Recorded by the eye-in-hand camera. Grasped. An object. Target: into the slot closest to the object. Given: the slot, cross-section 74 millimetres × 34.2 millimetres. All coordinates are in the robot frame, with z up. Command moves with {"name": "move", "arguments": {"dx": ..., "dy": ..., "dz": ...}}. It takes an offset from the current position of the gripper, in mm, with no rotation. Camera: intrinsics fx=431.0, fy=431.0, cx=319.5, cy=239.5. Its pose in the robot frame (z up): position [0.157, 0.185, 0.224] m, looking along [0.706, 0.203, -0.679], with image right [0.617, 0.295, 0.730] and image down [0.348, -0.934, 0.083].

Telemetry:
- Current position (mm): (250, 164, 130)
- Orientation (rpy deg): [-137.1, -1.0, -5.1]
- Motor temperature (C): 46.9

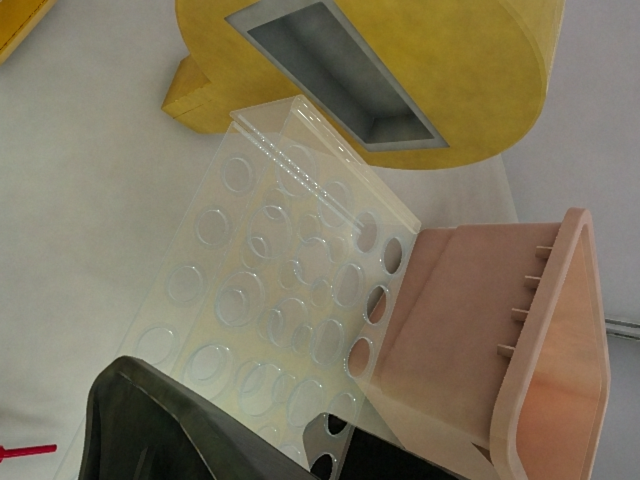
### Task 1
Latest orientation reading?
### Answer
[-137.1, -1.0, -5.1]
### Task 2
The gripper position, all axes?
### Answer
(250, 164, 130)
